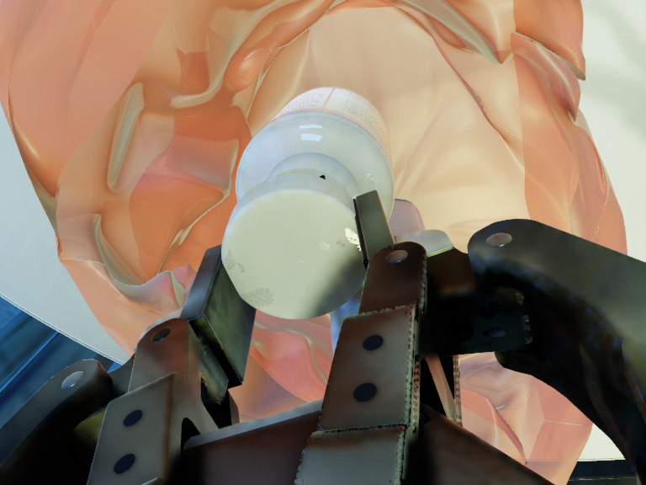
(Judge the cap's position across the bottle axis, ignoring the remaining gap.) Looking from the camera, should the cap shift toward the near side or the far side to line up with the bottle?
Near side
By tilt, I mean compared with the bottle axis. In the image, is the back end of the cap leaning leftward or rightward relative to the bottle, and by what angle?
Rightward, 7°
